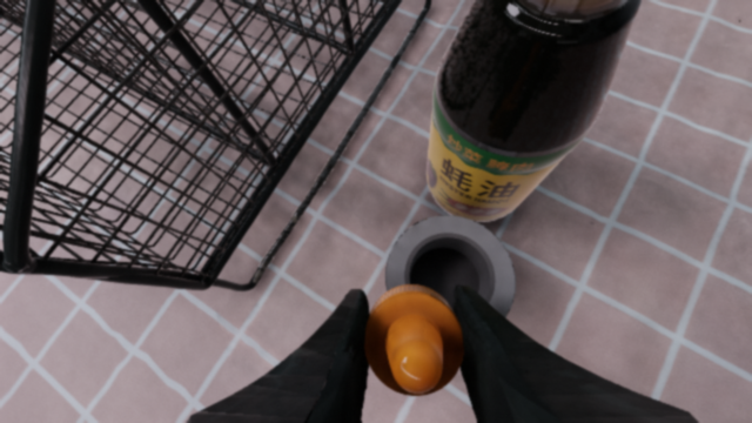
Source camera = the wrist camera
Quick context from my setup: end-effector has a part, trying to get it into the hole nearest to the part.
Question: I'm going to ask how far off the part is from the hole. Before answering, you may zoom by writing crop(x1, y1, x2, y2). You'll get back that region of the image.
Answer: crop(210, 83, 550, 423)
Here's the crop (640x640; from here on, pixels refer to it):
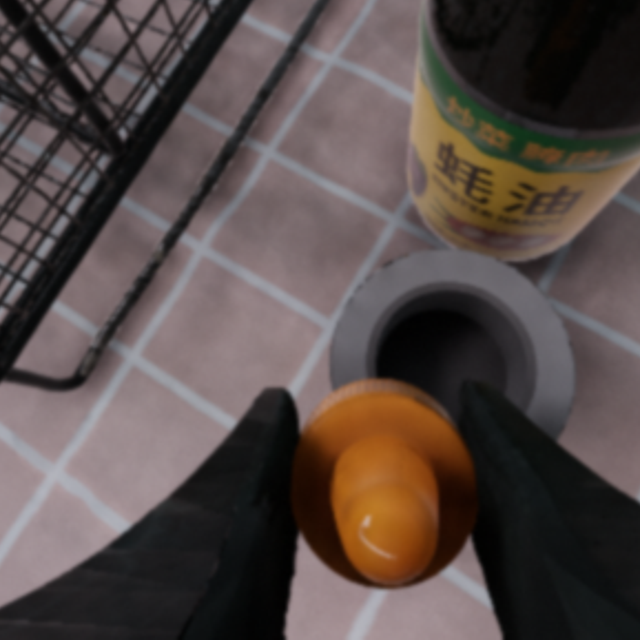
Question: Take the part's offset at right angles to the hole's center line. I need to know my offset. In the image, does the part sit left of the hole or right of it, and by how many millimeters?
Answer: Left of it, 15.7 mm
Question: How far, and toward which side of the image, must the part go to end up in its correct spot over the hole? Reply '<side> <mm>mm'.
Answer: right 15.7mm
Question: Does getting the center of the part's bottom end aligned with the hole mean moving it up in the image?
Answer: Yes
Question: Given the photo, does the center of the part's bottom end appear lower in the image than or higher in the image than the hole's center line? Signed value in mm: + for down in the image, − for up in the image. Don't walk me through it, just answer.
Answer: +20.1
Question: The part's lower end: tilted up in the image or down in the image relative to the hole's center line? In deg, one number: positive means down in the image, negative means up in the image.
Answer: -8.2
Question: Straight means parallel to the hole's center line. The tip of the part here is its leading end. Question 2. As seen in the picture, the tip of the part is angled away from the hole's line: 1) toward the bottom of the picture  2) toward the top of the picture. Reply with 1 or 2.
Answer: 2
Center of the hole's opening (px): (450, 363)
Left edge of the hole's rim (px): (375, 364)
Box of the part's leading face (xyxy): [296, 378, 466, 554]
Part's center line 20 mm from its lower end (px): (382, 490)
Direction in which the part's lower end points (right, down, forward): [0.09, 0.15, 0.98]
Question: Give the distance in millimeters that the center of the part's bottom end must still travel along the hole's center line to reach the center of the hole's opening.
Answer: Unclear from nearly end-on: about 3 to 18 mm. A side view would settle it.
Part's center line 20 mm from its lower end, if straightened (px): (380, 471)
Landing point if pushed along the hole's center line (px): (380, 461)
